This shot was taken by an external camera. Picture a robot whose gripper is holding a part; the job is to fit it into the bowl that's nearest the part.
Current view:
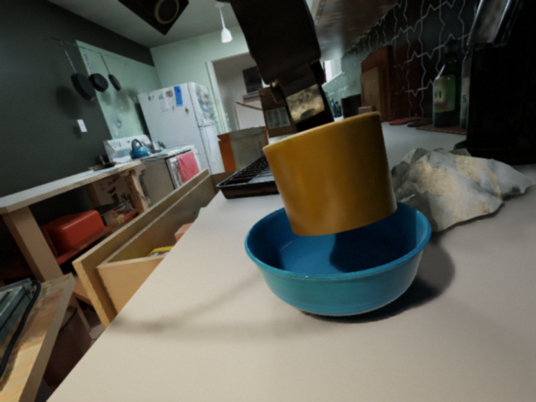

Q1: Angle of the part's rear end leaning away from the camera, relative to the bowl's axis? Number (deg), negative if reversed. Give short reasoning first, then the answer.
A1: If it were straight, the part would be seen about 66° from end-on
It's seen about 75° from end-on
Its rear end leans 75 - 66 = 9° further from the camera, so its leading end points nearer to the camera
=> 9
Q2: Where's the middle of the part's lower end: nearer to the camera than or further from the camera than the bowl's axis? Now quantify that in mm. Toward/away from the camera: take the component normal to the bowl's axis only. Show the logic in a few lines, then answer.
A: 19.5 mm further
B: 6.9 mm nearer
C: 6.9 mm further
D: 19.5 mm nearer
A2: Leading end at (341, 217), bowl at (328, 224)
Gap along the axis ≈ 6.9 mm
Pushed straight in, it lands at (342, 227)
Its miss has a component of 4.5 px nearer to the camera
Scale that way ≈ 0.65 px/mm
Offset = 4.5 / 0.65 = 6.9 mm
=> B
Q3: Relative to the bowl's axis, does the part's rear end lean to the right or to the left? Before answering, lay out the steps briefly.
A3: Leading end at (341, 217)
50 mm back along its center line: (321, 141)
If it were straight, that would be at (332, 139)
The difference has a component of 10.7 px to the left
At about 1.73 px/mm, that's 10.7 / 1.73 = 6.2 mm
Its rear end leans asin(6.2 / 50) = 7° that way, so its leading end points to the right
=> Left
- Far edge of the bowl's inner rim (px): (327, 197)
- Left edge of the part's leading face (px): (292, 228)
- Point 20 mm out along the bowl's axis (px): (325, 196)
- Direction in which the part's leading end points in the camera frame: [0.28, 0.95, 0.12]
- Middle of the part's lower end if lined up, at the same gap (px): (327, 215)
